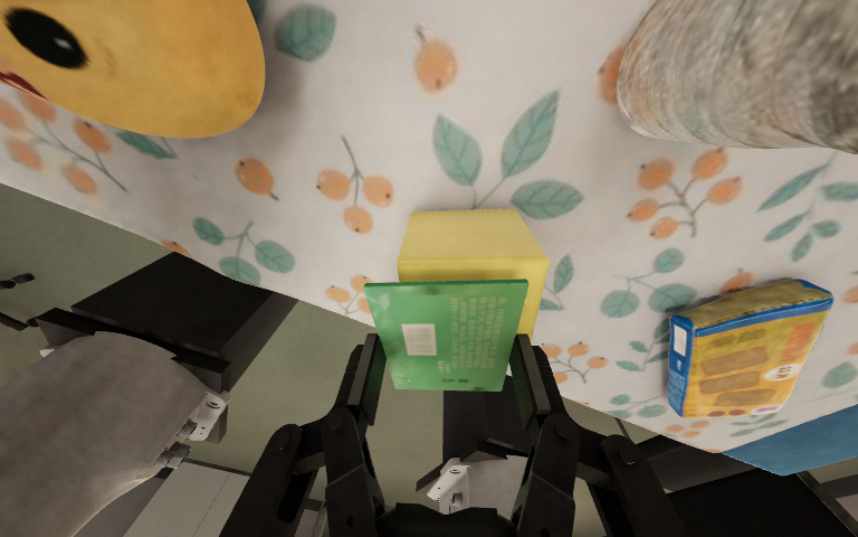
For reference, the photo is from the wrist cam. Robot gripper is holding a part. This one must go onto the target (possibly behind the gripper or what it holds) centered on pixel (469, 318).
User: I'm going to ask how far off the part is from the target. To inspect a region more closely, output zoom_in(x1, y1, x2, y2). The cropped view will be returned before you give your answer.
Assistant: zoom_in(340, 180, 670, 510)
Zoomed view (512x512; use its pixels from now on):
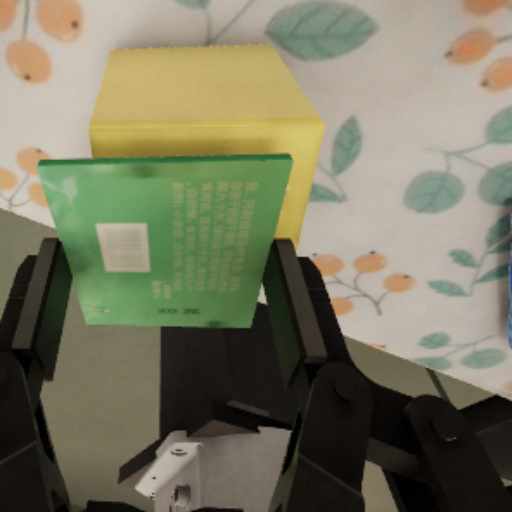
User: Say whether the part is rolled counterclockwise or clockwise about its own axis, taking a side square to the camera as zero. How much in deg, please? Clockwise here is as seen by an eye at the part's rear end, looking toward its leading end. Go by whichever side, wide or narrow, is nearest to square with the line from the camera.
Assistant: Counterclockwise, 2 degrees
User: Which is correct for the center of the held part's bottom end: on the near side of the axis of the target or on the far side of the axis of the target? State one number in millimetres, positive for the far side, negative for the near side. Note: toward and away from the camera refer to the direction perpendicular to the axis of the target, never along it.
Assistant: 11.2
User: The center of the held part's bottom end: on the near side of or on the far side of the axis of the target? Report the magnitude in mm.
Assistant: Far side, 11.2 mm
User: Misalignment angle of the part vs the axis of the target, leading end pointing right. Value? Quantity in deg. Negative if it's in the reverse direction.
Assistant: 0
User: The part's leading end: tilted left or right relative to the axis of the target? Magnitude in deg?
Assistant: 0 degrees
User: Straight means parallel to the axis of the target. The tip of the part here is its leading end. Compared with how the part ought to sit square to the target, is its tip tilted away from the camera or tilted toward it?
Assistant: Toward it
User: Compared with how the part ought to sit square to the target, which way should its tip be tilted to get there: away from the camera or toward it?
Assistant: Away from the camera
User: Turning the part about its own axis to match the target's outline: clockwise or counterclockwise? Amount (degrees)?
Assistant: 0 degrees
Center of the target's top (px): (200, 214)
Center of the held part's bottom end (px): (164, 255)
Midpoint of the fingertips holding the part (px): (164, 253)
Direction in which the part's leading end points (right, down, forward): [0.05, -0.64, 0.76]
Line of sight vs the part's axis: 57 degrees
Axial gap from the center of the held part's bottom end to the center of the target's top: 8.0 mm
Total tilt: 7 degrees
